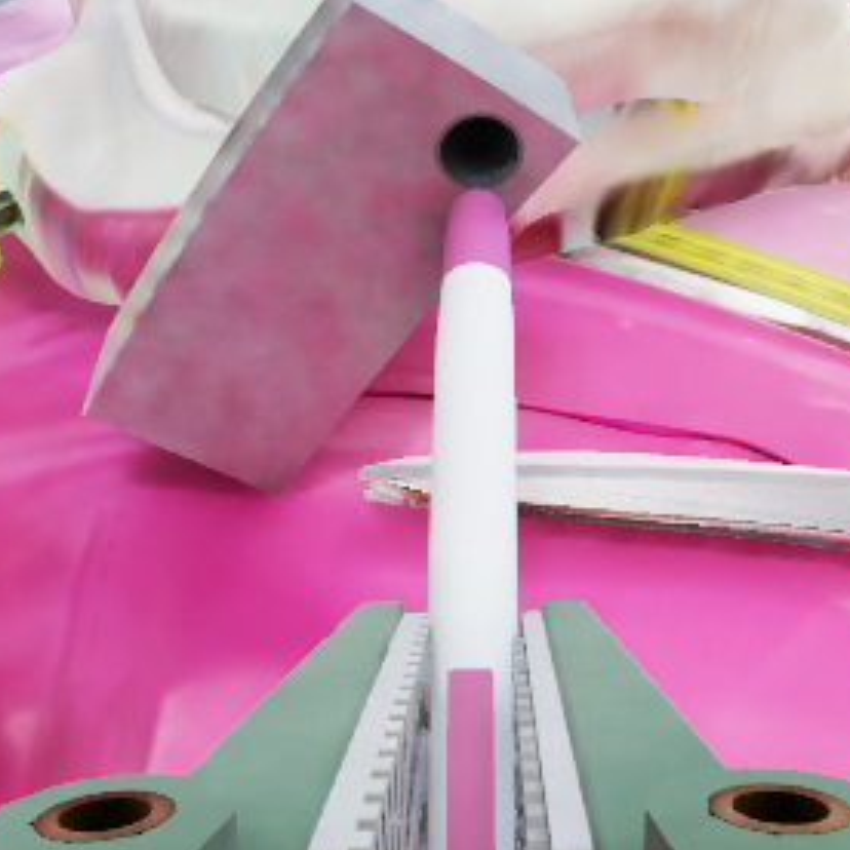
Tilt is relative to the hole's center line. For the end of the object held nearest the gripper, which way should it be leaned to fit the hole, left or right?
right
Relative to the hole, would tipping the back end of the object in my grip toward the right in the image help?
Yes
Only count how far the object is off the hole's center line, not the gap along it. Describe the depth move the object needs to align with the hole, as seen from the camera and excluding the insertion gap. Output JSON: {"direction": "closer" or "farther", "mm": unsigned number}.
{"direction": "closer", "mm": 7.1}
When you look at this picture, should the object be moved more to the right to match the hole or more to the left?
right
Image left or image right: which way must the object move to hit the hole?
Image right
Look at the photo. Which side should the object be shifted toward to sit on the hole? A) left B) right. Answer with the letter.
B
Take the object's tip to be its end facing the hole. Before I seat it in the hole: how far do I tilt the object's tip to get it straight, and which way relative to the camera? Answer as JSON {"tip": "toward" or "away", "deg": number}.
{"tip": "away", "deg": 14}
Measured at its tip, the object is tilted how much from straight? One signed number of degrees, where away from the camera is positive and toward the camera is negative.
-14°
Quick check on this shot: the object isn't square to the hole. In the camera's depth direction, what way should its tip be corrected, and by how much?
Away from the camera, 14°
